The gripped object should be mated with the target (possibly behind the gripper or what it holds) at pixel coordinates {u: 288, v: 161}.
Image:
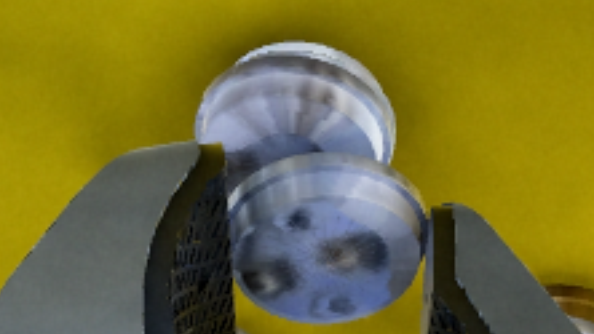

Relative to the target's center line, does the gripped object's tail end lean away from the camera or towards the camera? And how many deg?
3 degrees towards
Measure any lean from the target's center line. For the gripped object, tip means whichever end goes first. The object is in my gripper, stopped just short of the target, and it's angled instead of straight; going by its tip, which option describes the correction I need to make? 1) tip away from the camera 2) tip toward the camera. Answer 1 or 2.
2
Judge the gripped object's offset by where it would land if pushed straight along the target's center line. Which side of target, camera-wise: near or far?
Far.
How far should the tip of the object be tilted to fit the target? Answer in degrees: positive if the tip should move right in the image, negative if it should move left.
+9°
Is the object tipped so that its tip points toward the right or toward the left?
Its tip points toward the left.
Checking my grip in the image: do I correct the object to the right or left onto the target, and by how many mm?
Left, 6 mm
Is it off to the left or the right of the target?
right
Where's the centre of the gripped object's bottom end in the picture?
(323, 224)
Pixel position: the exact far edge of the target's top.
(279, 221)
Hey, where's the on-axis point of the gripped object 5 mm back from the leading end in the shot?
(325, 253)
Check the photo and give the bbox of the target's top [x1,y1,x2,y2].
[199, 94, 378, 222]
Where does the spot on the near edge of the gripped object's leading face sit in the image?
(336, 148)
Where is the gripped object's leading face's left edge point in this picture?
(220, 218)
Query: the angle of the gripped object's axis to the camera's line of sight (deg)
46
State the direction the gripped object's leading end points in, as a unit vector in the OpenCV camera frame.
[-0.03, -0.65, 0.76]
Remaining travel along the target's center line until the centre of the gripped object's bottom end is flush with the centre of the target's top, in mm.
8 mm
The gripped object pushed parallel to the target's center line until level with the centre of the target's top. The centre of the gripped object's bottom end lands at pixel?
(330, 179)
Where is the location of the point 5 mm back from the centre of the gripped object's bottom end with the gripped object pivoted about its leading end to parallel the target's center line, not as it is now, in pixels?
(319, 254)
